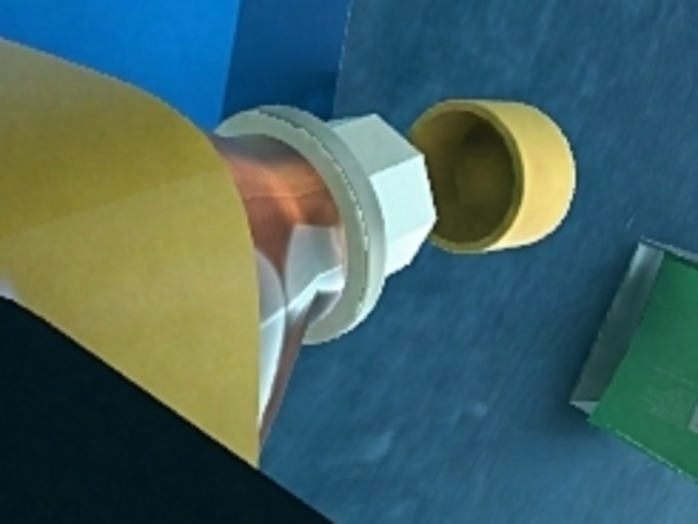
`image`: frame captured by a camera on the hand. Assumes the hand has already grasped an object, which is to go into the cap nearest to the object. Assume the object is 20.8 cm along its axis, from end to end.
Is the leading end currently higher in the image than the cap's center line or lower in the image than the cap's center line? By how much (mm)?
1.4 mm lower
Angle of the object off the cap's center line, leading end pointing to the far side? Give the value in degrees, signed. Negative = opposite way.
3
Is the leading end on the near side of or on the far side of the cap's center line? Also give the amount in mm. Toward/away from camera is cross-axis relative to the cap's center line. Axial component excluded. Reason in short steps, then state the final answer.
Leading end at (368, 190), cap at (456, 176)
Gap along the axis ≈ 37.0 mm
Pushed straight in, it lands at (509, 180)
Its miss has a component of 51.9 px to the near side
Scale that way ≈ 4.44 px/mm
Offset = 51.9 / 4.44 = 11.7 mm
Answer: 11.7 mm to the near side
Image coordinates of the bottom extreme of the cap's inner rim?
(462, 244)
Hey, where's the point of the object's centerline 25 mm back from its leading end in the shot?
(249, 241)
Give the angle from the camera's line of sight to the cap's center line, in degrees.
38
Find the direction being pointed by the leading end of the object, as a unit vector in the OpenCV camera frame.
[0.71, -0.22, 0.67]
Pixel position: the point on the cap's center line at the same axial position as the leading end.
(316, 185)
